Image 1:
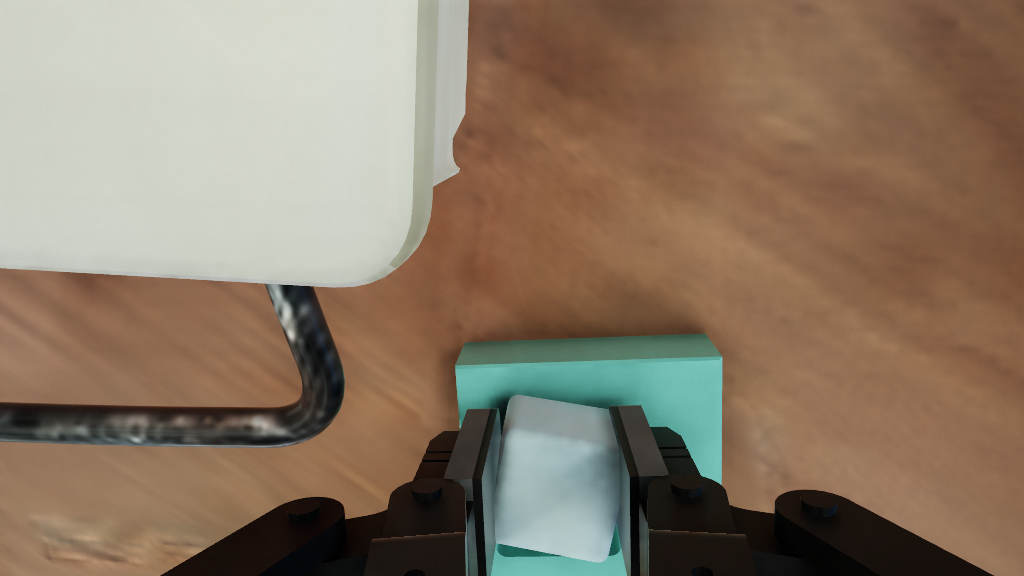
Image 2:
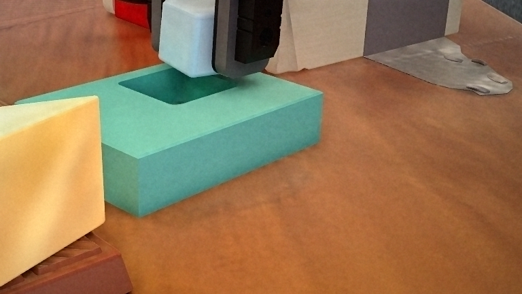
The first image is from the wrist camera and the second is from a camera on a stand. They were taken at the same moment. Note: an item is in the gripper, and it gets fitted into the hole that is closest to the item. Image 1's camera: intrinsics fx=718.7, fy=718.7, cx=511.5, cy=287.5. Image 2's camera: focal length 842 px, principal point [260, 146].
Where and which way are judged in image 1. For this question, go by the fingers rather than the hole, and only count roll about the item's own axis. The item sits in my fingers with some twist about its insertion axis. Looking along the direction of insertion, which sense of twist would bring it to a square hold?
Counterclockwise

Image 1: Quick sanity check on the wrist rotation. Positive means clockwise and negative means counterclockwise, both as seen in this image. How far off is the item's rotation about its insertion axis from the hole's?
14°

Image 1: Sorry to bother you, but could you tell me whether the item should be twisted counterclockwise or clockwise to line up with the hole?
Counterclockwise

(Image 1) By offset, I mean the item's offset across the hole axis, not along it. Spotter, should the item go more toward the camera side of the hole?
No

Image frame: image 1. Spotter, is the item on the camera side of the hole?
Yes
